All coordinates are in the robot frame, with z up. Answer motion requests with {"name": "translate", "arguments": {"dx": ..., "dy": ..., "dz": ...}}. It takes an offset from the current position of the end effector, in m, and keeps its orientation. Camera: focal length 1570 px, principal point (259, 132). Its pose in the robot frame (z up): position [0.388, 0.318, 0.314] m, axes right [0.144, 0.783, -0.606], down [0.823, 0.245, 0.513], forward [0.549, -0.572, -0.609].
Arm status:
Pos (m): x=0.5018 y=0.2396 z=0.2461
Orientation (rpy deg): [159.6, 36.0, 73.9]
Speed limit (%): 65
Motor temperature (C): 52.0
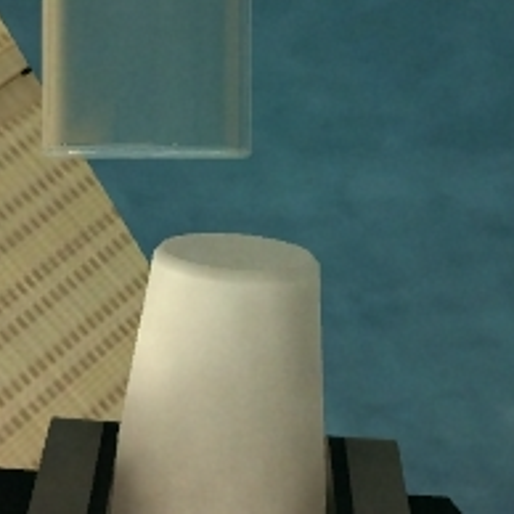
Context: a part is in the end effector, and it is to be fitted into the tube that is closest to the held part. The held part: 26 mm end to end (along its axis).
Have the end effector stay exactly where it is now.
{"name": "translate", "arguments": {"dx": 0.0000, "dy": 0.0000, "dz": 0.0000}}
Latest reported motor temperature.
52.0 C
